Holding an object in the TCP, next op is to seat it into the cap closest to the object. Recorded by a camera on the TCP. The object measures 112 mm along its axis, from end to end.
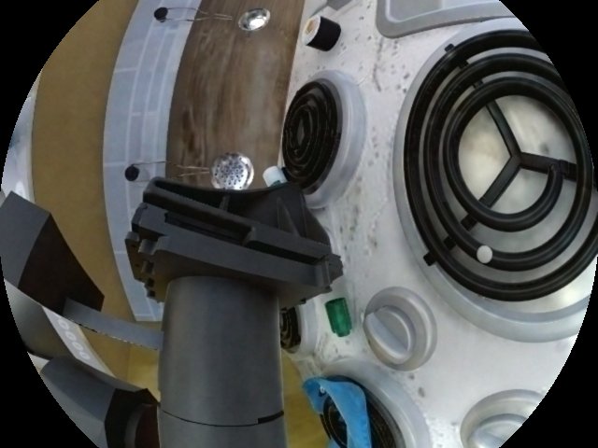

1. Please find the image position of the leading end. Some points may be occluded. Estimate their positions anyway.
(330,291)

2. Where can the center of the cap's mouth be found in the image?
(335,300)

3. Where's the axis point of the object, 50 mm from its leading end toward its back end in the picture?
(301,232)

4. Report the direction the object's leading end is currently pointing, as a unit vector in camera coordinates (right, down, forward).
[0.41, 0.84, -0.36]

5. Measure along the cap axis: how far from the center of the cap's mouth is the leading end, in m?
0.008 m

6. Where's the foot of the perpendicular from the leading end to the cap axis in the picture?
(332,290)

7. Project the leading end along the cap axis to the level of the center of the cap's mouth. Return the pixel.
(333,302)

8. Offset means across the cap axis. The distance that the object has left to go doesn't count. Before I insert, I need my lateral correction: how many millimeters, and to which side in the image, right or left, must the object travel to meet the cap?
2 mm, right

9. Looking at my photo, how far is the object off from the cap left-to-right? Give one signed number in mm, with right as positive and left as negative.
-2 mm

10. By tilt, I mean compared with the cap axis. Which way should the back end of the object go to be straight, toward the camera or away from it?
Toward the camera, by 8°.

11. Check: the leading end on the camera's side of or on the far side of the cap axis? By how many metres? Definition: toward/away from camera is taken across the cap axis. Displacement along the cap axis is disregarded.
Can't tell exactly from this view: probably between 0.008 m to the camera's side and 0.009 m to the far side. I'd look again from closer, or from another side.

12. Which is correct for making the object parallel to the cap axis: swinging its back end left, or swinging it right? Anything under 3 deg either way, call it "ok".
right

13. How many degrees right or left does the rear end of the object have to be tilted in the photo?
12° right.
